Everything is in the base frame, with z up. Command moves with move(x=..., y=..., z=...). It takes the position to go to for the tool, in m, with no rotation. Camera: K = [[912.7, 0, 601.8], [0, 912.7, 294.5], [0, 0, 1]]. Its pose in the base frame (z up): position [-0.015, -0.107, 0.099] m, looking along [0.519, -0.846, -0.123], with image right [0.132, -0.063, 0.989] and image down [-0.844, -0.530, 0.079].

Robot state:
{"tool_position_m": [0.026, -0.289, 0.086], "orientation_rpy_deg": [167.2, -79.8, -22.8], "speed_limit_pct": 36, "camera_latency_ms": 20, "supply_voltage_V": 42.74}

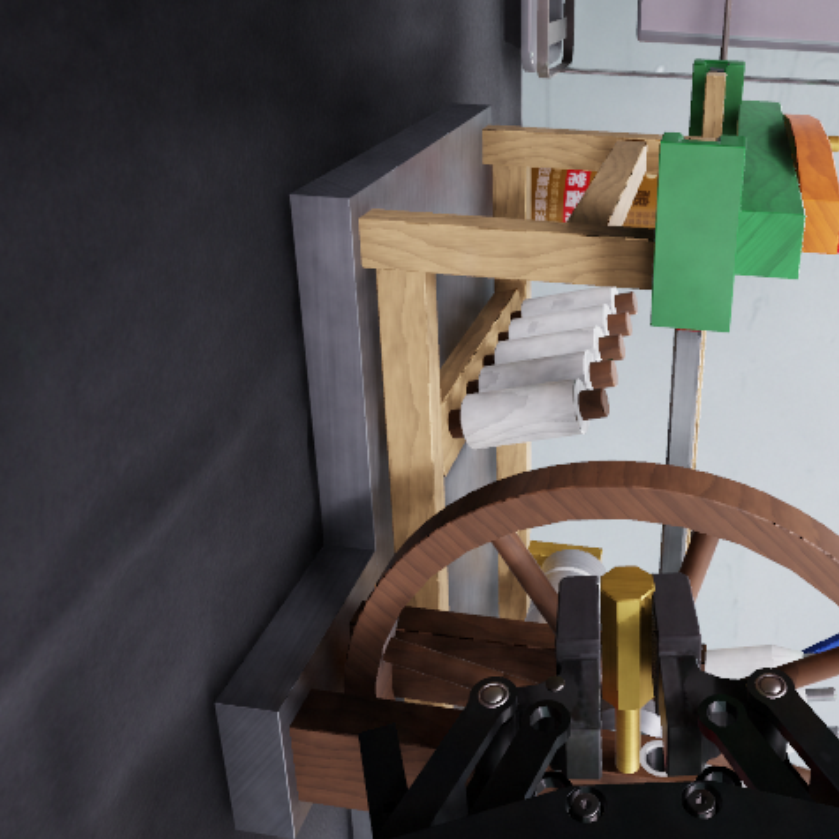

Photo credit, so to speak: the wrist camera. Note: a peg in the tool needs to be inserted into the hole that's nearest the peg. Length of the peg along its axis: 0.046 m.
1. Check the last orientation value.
[167.2, -79.8, -22.8]

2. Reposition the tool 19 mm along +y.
move(x=0.026, y=-0.270, z=0.086)
